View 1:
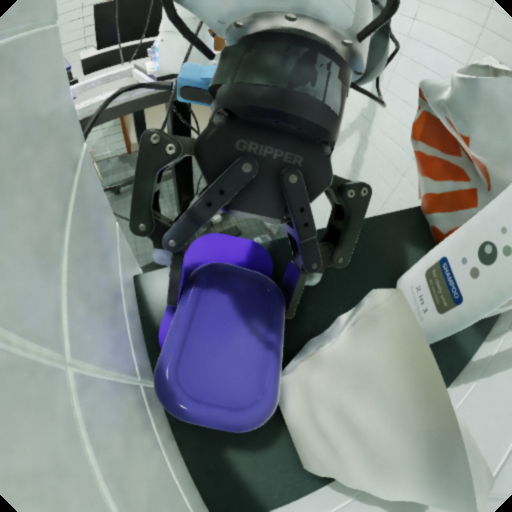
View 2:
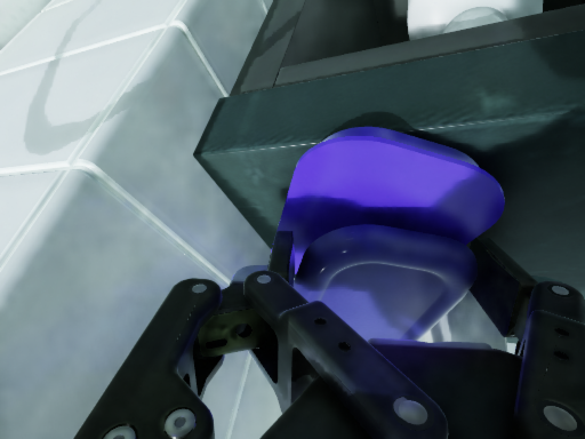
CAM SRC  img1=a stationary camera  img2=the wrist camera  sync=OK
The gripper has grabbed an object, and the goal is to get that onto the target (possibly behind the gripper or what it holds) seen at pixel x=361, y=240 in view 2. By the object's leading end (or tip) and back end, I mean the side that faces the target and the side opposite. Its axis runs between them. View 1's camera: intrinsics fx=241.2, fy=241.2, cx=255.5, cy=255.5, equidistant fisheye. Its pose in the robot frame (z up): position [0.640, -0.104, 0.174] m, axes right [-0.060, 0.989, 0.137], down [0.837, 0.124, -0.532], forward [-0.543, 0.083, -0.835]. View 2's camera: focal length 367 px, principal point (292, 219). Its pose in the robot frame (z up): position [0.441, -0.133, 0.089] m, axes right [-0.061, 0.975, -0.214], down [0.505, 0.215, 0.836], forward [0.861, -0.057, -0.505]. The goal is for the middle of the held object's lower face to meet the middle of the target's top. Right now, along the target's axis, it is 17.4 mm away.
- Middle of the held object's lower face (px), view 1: (227, 336)
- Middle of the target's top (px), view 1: (219, 297)
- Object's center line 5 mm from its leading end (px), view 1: (229, 333)
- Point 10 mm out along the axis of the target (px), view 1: (219, 291)
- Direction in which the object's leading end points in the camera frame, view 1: [-0.29, 0.68, 0.67]
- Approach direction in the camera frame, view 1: [-0.14, 0.53, 0.84]
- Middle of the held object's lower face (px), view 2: (361, 308)
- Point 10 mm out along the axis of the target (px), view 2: (358, 262)
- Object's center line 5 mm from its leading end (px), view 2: (362, 318)
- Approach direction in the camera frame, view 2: [0.21, -0.84, 0.51]
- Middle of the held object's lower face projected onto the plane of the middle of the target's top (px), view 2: (365, 274)
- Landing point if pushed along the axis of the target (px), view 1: (227, 342)
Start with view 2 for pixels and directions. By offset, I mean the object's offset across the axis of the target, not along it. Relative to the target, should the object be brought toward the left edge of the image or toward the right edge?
It should be brought toward the left edge.
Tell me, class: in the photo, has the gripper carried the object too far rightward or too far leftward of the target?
It has carried it too far rightward.
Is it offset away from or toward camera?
Away
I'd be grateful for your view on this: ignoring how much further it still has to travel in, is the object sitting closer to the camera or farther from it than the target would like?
farther
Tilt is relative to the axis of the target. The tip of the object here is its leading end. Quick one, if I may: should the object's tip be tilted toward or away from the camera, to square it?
Toward
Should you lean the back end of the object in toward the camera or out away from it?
away
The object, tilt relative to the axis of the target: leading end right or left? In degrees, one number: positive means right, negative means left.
-10
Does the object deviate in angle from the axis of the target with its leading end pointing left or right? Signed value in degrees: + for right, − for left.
-10
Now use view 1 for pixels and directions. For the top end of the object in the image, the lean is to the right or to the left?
right
